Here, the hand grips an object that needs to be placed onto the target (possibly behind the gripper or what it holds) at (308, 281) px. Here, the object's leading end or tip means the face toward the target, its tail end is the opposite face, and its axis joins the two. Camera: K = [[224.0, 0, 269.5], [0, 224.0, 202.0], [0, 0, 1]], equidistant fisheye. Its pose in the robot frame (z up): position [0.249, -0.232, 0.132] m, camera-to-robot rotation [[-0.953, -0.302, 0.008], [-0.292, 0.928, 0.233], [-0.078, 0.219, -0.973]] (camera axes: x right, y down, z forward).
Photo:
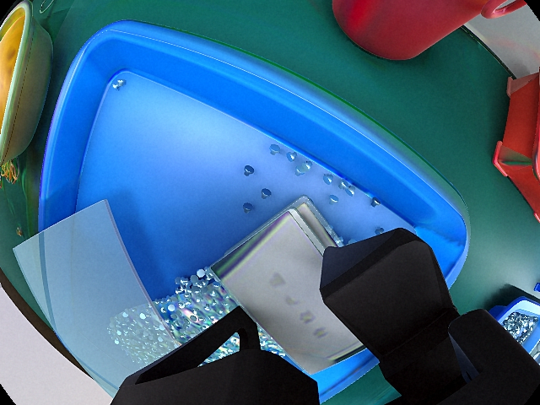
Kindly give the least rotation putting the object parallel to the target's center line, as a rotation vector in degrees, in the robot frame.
[-5, -6, 0]
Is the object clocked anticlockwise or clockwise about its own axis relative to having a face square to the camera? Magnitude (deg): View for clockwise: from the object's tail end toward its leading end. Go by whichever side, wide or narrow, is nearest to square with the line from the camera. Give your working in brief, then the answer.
Across its leading end, its midline runs from (263, 329) to (349, 279)
Square to the camera, that would run from (252, 305) to (356, 306)
So it's rolled about 36° anticlockwise
So: anticlockwise, 36°
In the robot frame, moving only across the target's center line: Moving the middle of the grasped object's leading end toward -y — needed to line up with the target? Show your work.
Move to the right ≈ 4.0 mm, along [-0.90, -0.44, 0.00]
Move further from the camera ≈ -3.0 mm, along [-0.44, 0.90, 0.00]
y: 4.0 × -0.44 + -3.0 × 0.9 = -4.5 mm
So: yes
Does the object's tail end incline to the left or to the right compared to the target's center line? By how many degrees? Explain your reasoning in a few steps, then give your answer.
Leading end at (304, 307)
10 mm back along its center line: (303, 318)
If it were straight, that would be at (305, 319)
The difference has a component of 1.1 px to the left
At about 1.93 px/mm, that's 1.1 / 1.93 = 0.6 mm
Its tail end leans asin(0.6 / 10) = 3° that way, so its leading end points to the right
So: left, 3°
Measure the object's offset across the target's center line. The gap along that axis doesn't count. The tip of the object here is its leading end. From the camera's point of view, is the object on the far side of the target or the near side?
The far side
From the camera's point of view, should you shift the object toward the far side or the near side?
The near side
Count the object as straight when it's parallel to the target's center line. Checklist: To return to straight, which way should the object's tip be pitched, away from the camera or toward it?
The tip should be pitched 7° toward the camera.
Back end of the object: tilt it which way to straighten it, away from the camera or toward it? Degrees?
Away from the camera, 7°
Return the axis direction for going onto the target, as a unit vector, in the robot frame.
[0.00, 0.00, -1.00]
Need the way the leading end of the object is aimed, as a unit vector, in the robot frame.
[-0.11, 0.08, -0.99]
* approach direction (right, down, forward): [0.08, -0.22, 0.97]
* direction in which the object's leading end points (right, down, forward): [0.15, -0.11, 0.98]
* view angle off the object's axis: 33°
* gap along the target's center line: 22.3 mm
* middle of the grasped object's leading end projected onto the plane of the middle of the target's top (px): (302, 286)
